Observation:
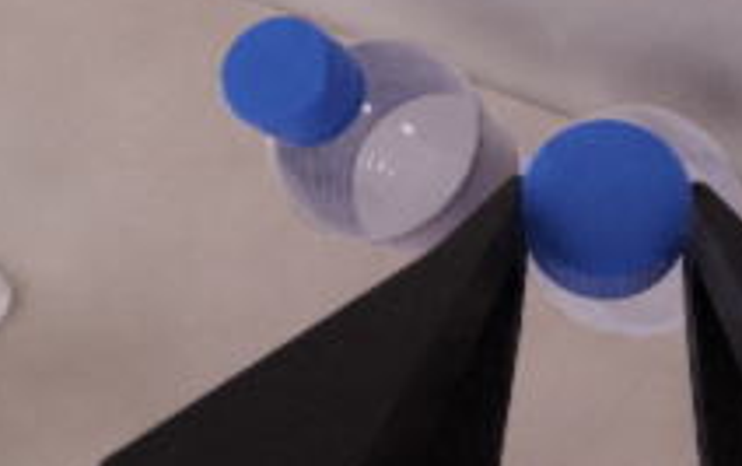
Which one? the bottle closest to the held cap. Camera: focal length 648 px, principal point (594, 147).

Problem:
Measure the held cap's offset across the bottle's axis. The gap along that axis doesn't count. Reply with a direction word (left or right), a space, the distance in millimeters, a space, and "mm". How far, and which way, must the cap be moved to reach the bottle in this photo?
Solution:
left 1.2 mm
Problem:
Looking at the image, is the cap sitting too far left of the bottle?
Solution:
No
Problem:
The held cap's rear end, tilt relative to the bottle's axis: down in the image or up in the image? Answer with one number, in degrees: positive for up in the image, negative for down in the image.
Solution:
+12
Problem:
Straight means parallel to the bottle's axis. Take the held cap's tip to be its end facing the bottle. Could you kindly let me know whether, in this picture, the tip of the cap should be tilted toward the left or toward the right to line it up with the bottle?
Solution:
The tip should be tilted toward the right.
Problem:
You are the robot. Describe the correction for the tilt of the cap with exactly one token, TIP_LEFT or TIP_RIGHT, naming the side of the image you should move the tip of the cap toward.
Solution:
TIP_RIGHT
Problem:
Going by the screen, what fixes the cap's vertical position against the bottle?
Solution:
Bring it higher
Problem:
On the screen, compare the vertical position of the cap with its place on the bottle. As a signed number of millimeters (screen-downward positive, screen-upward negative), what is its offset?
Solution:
+13.7 mm
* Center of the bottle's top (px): (609, 171)
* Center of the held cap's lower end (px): (605, 219)
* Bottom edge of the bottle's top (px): (610, 231)
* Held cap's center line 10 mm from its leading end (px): (606, 197)
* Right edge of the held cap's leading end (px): (687, 221)
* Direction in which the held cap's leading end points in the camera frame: [0.00, 0.47, 0.88]
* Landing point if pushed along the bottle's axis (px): (615, 235)
